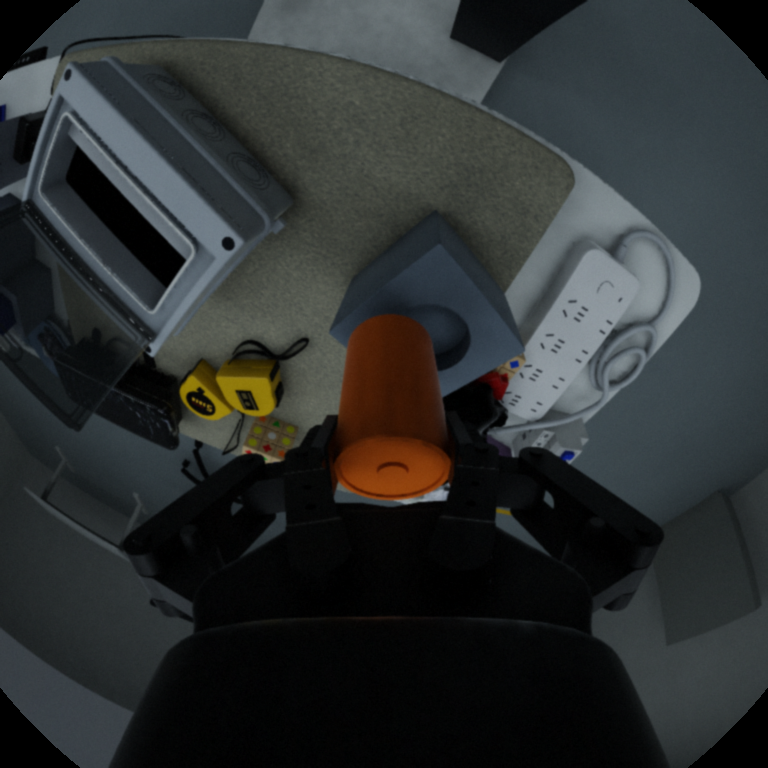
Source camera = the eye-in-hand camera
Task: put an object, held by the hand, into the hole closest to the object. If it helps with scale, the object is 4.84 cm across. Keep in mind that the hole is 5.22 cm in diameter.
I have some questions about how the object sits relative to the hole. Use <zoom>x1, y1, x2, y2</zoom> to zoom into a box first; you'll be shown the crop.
<zoom>200, 180, 550, 530</zoom>
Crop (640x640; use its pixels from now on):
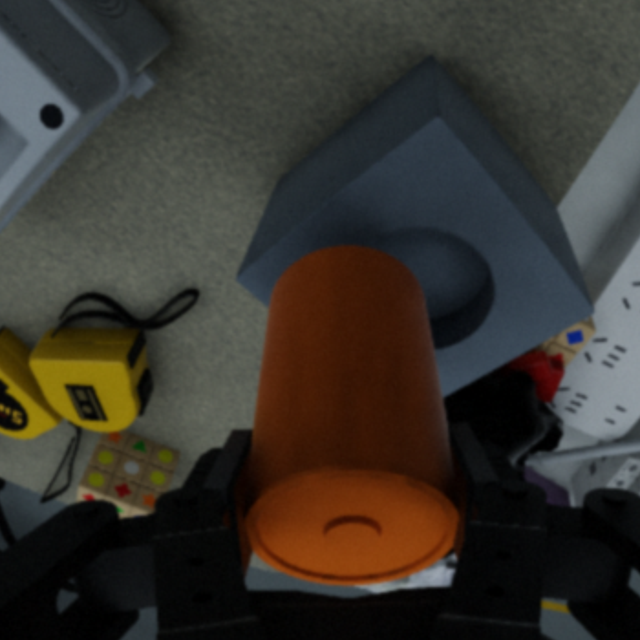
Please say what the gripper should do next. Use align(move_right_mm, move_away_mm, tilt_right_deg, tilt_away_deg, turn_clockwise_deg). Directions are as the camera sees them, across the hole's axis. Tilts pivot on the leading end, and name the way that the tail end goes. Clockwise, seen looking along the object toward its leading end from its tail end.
align(22.6, 6.8, -6, 0, 0)
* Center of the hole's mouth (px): x=418, y=294
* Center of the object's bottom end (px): x=347, y=311
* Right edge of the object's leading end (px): x=424, y=312
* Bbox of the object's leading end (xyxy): [270, 244, 425, 368]
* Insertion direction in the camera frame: [0.11, -0.68, 0.73]
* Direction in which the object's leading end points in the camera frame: [0.00, -0.68, 0.73]
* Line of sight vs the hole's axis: 35.5°
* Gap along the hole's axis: 21.6 mm
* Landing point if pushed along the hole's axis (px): x=353, y=272
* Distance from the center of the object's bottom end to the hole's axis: 23.6 mm
